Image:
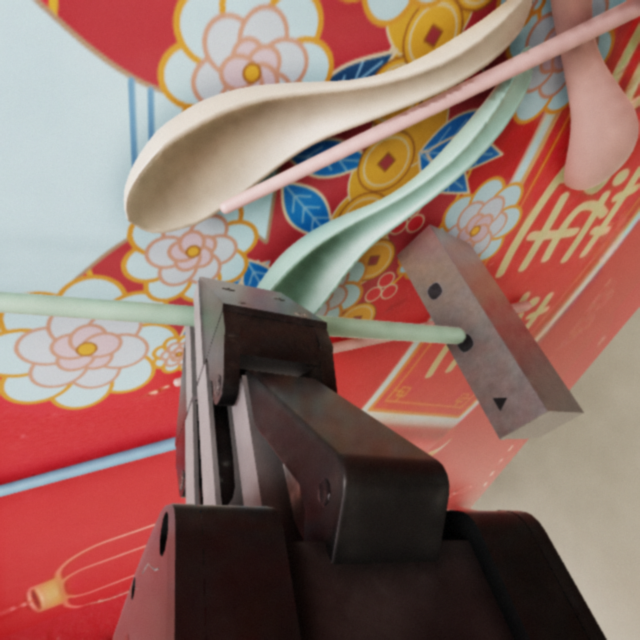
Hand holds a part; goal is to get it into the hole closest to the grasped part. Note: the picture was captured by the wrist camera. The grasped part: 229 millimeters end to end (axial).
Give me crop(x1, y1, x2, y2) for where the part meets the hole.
crop(400, 290, 500, 390)
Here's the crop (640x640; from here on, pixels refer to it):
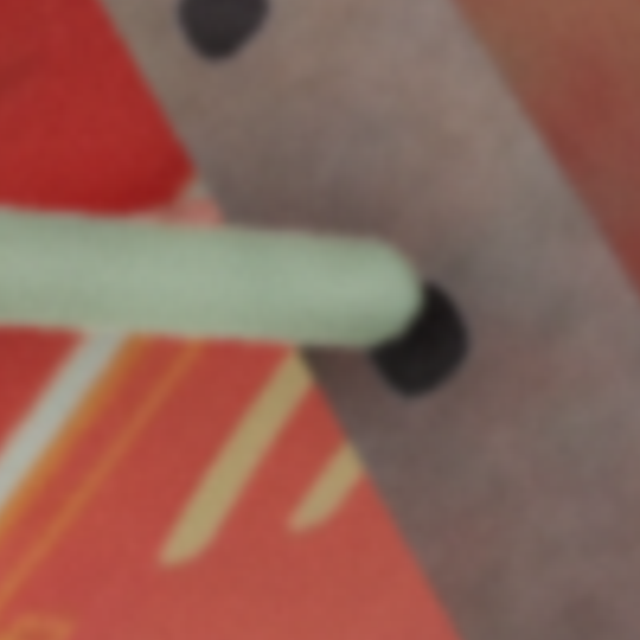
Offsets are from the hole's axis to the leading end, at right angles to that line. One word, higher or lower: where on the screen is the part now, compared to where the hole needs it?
higher
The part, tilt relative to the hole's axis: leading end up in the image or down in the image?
up
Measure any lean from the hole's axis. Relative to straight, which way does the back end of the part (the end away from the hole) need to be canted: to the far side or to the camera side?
Camera side
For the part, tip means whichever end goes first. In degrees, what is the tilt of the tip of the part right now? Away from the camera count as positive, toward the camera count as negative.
-13°
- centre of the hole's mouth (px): [416, 339]
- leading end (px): [399, 295]
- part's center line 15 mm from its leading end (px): [219, 282]
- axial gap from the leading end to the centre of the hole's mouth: 2.6 mm
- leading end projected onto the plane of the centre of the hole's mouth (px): [420, 300]
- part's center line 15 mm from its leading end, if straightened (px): [267, 265]
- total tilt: 14°
